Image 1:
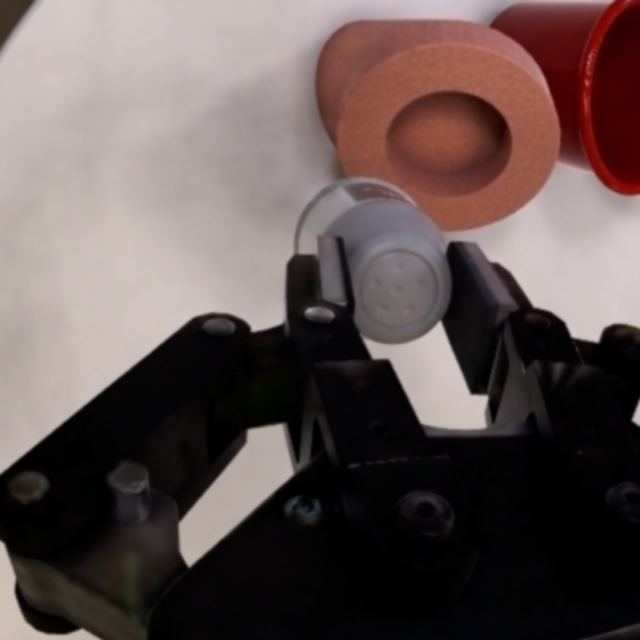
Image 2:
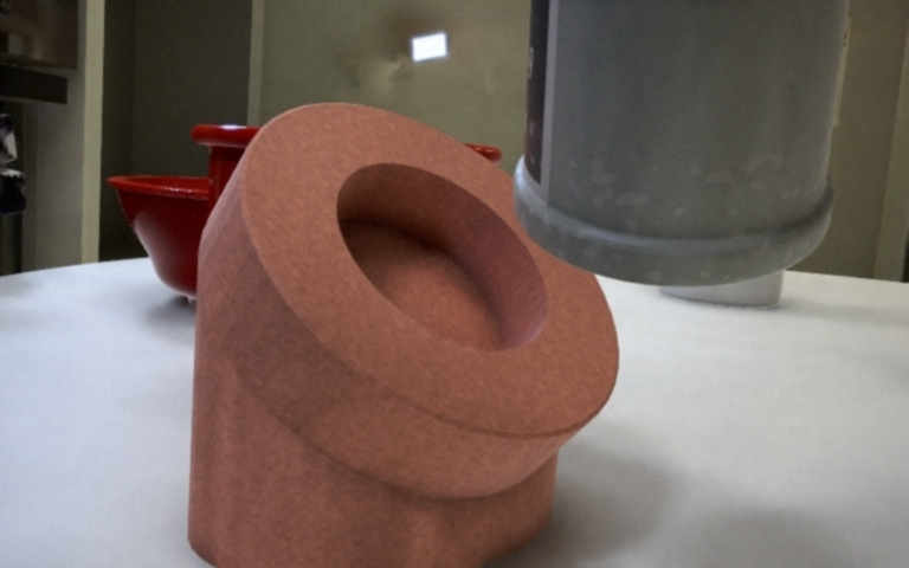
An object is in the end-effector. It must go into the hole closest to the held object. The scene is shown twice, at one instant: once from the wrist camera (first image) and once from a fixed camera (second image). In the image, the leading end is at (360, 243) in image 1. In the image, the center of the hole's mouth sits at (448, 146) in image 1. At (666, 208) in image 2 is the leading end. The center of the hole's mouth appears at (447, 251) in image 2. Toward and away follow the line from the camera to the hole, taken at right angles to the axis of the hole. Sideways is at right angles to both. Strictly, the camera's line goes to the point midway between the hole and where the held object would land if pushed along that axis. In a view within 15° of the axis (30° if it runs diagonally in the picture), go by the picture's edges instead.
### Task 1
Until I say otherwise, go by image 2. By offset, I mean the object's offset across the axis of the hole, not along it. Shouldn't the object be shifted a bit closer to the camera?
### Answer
No
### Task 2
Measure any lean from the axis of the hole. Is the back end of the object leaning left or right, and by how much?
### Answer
Left, 35°
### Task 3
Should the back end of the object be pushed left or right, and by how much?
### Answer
Right, 35°
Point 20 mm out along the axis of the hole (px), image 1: (450, 178)
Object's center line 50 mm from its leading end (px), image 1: (383, 272)
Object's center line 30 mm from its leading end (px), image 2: (683, 8)
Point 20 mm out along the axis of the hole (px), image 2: (502, 181)
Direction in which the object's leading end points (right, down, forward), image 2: [0.05, 0.84, 0.54]
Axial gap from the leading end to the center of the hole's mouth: 46.3 mm
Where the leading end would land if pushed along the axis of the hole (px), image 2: (496, 384)
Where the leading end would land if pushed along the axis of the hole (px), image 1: (368, 163)
